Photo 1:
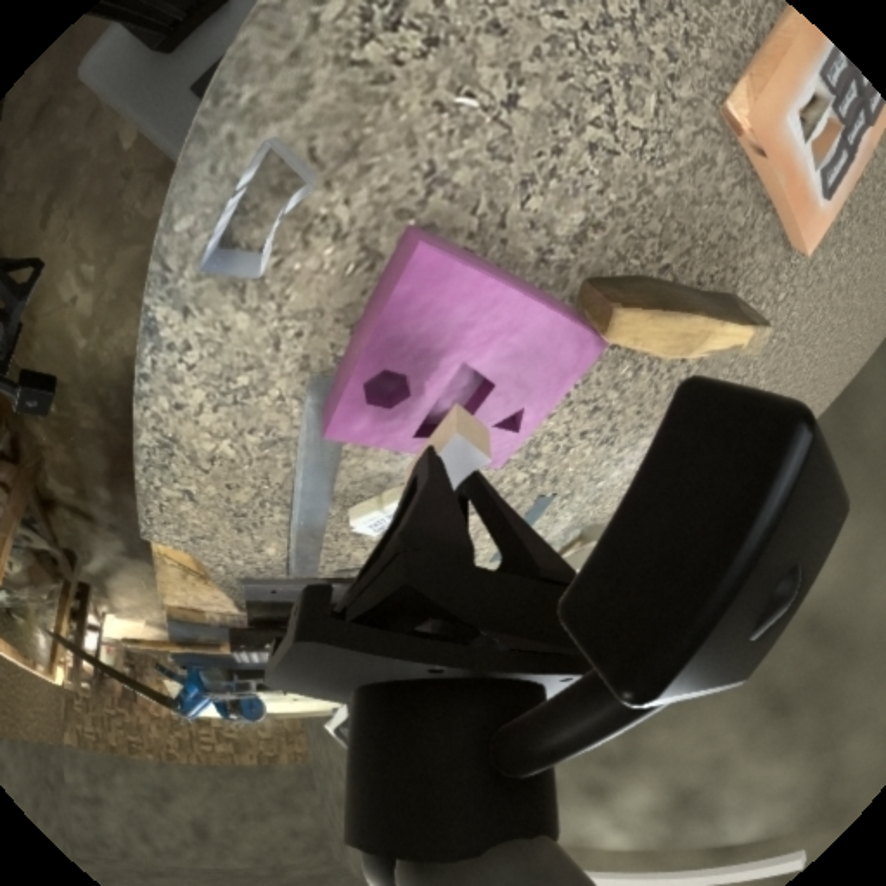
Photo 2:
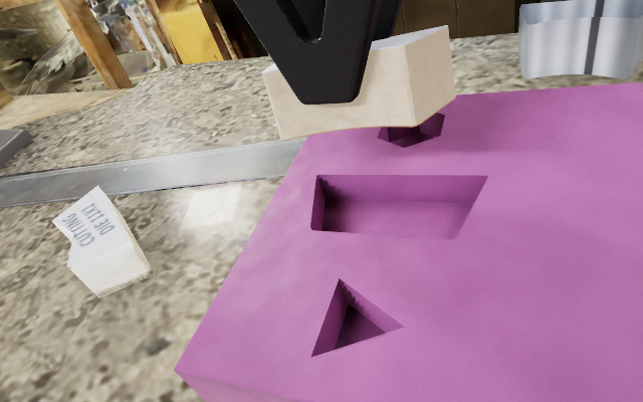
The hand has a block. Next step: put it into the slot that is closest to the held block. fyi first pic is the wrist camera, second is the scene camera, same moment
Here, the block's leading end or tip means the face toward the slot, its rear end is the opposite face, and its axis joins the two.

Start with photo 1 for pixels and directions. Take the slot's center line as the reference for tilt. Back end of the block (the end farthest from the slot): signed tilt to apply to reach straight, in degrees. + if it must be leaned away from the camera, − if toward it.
8.0°
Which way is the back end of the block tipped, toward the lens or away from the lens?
Toward the lens
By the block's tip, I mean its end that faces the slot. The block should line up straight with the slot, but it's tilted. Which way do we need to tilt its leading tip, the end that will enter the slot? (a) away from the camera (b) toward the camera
b
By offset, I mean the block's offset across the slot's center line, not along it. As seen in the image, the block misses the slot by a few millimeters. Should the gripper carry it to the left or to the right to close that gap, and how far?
To the right, 9.7 mm
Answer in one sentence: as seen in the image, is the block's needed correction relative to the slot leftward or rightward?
Its needed correction is rightward.
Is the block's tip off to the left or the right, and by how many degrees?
The right, 13.9°
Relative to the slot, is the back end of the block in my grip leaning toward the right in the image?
No
